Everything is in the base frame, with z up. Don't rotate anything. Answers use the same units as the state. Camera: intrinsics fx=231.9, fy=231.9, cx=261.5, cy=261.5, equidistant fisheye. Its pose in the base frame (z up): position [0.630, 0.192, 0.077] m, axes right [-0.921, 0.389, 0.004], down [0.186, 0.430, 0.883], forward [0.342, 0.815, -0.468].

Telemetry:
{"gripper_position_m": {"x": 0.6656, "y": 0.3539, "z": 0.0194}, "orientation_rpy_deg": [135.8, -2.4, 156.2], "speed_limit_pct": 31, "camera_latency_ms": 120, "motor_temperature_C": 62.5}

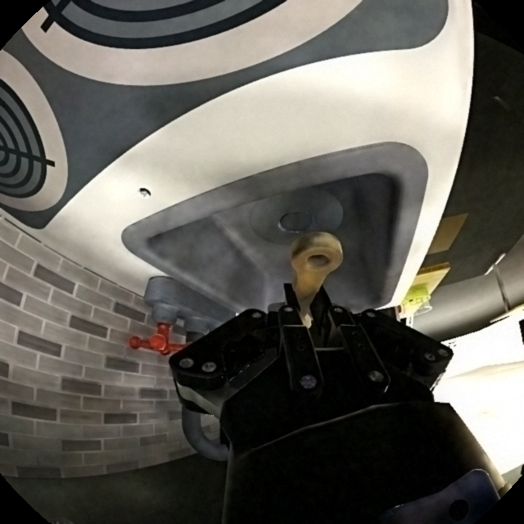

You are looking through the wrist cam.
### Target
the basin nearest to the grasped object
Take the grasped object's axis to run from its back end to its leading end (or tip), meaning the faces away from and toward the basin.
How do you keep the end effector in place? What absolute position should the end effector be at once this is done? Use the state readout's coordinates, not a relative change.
{"x": 0.6656, "y": 0.3539, "z": 0.0194}
